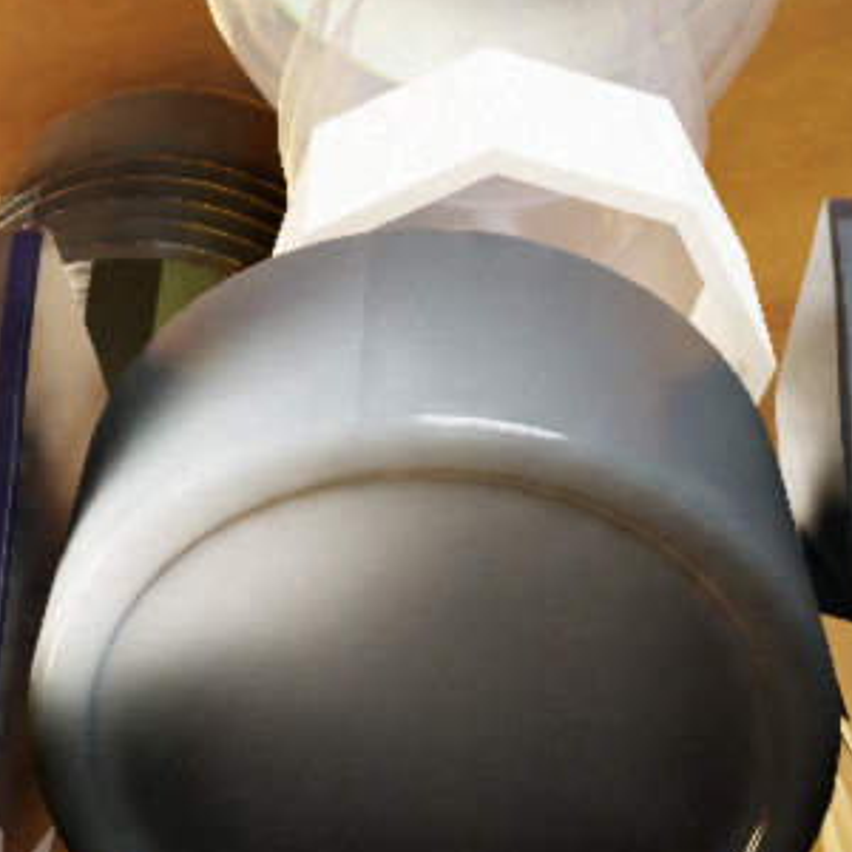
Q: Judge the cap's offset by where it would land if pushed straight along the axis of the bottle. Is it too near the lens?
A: Yes
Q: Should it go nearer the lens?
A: No
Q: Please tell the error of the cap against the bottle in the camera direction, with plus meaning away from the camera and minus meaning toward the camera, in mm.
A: -2.1 mm
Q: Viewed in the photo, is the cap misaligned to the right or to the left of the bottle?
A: Left
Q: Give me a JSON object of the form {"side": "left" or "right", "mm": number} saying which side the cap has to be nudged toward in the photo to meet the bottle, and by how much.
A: {"side": "right", "mm": 4.5}
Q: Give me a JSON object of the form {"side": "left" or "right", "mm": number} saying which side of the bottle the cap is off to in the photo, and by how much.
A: {"side": "left", "mm": 4.5}
